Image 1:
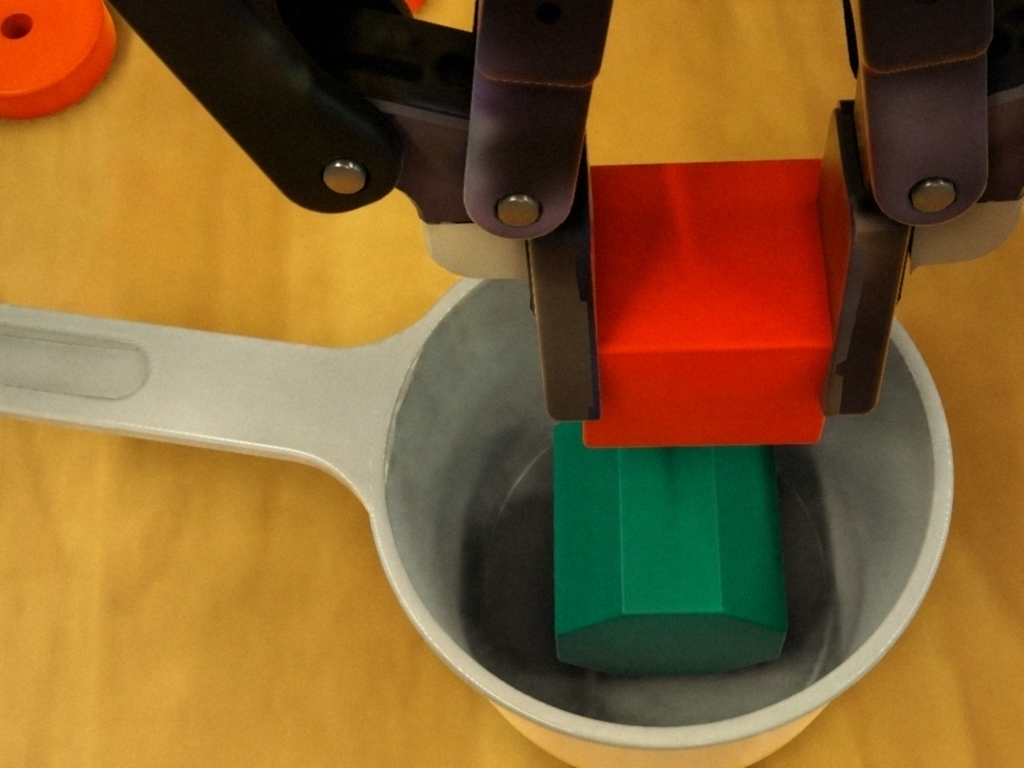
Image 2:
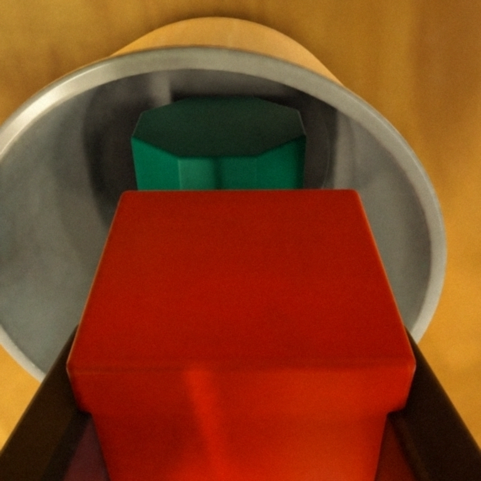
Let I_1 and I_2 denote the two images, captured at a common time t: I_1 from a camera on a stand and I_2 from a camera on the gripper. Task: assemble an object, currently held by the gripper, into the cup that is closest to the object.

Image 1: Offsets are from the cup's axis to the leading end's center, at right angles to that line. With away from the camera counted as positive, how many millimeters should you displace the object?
-12 mm

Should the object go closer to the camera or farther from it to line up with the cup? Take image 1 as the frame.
Closer

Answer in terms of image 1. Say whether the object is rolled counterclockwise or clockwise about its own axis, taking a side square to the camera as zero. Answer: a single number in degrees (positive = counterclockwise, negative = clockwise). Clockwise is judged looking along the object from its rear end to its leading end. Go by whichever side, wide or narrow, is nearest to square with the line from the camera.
7

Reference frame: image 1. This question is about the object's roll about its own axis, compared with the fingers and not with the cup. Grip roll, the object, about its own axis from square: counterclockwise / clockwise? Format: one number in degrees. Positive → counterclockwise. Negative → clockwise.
0

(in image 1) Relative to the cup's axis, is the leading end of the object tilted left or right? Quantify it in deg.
left, 1 deg

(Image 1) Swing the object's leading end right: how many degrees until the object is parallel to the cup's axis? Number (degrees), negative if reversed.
1

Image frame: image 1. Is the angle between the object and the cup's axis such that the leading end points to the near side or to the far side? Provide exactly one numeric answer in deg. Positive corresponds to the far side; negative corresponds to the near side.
0
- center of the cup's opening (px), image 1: (654,454)
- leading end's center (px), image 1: (697,360)
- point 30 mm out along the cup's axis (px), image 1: (653,365)
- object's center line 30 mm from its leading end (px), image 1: (706,258)
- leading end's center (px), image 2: (240,264)
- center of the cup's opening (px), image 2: (204,294)
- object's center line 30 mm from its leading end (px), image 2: (241,428)
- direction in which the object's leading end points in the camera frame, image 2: [0.00, -0.56, 0.83]
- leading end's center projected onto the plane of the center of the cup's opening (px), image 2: (240,240)
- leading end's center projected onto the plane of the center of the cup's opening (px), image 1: (696,381)
